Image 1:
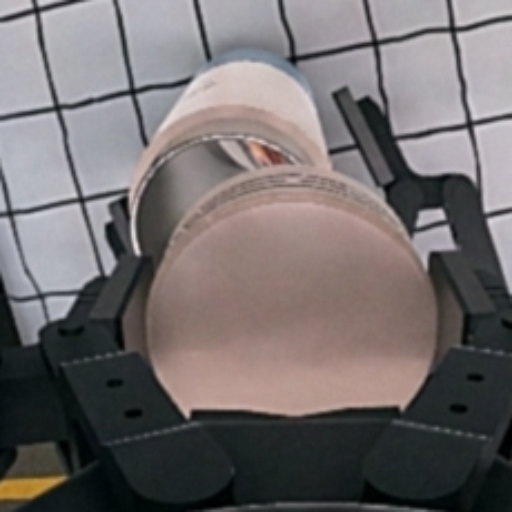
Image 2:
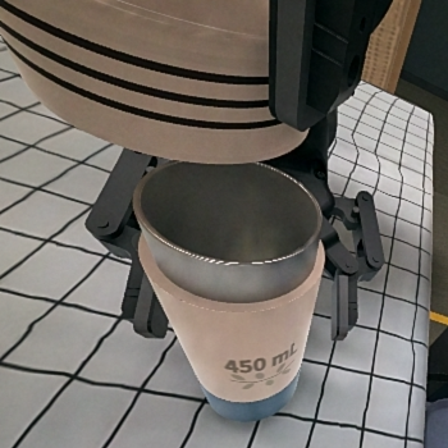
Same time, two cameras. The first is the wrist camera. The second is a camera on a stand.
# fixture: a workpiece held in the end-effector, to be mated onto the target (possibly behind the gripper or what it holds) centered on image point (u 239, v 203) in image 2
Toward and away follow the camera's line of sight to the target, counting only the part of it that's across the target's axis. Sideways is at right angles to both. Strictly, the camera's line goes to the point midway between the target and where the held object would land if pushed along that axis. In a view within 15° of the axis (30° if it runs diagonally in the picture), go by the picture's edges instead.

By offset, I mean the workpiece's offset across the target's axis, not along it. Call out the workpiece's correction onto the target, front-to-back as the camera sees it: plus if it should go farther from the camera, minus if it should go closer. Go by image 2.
-14.9 mm
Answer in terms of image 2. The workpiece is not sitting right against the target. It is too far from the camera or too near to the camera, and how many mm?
Too far from the camera, by 14.9 mm.
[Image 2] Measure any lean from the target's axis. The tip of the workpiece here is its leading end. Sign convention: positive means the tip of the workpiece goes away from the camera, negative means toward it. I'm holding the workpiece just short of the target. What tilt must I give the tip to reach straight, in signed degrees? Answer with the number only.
-2
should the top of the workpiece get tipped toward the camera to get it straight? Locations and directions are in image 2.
no
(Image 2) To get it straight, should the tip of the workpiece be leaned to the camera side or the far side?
Lean it 2° to the camera side.
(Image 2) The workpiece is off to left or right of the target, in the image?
Left
